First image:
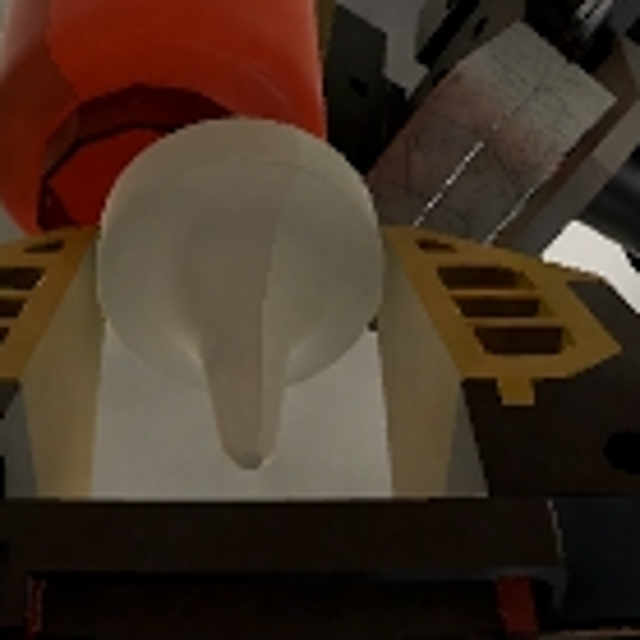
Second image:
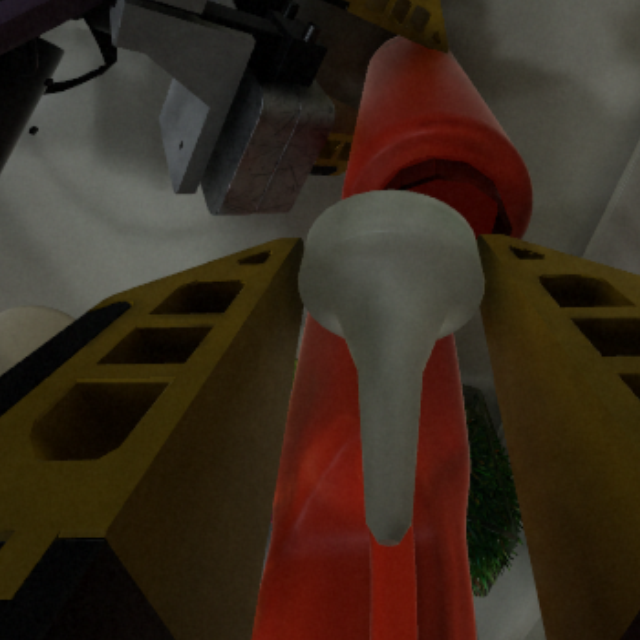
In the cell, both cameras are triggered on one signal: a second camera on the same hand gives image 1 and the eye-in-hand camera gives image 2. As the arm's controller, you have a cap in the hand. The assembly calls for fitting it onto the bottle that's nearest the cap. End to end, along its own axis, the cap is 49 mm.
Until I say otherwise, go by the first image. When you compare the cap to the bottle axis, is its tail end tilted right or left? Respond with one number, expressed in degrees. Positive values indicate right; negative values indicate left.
+1
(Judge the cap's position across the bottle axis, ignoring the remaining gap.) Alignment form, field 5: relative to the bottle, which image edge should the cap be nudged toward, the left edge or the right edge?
Left edge
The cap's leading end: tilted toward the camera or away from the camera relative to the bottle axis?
away
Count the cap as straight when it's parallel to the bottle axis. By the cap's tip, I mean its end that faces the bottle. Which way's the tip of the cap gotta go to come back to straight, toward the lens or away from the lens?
Toward
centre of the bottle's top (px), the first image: (151, 213)
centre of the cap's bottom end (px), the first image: (238, 237)
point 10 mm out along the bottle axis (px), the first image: (148, 260)
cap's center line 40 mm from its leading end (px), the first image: (247, 411)
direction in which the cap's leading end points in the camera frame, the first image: [-0.06, -0.55, 0.84]
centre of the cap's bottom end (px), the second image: (391, 250)
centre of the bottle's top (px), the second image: (442, 235)
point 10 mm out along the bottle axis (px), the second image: (447, 263)
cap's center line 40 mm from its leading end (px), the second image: (389, 456)
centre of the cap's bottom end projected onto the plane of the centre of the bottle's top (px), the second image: (391, 236)
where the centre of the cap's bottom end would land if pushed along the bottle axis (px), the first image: (238, 213)
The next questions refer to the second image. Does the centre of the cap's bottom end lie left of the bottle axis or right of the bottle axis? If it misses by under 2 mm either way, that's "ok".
left
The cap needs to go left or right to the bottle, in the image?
Right
